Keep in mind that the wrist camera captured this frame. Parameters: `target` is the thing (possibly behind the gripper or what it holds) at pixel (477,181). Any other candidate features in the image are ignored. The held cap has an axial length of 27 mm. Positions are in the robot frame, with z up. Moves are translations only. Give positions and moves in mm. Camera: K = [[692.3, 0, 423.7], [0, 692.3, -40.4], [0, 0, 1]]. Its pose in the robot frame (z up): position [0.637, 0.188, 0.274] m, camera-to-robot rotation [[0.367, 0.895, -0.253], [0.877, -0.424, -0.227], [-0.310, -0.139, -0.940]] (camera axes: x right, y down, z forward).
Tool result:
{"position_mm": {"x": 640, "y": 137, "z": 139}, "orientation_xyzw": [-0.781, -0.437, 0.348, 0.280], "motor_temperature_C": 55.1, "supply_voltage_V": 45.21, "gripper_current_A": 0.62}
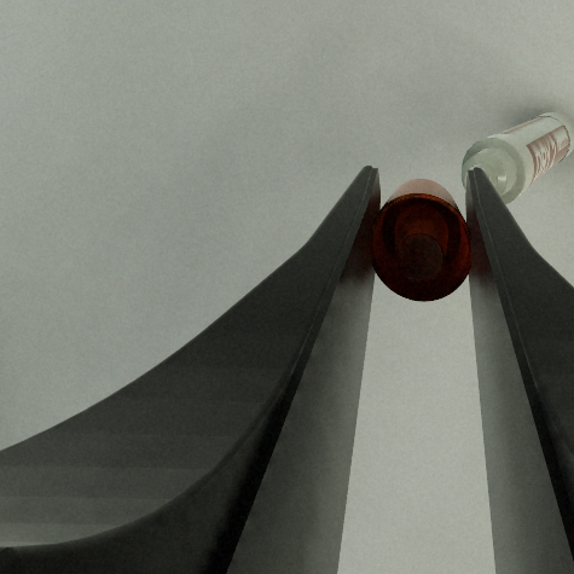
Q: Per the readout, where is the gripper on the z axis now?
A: 139
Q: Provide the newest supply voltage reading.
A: 45.21 V
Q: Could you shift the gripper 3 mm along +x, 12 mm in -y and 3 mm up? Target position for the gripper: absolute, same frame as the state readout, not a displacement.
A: {"x": 643, "y": 125, "z": 142}
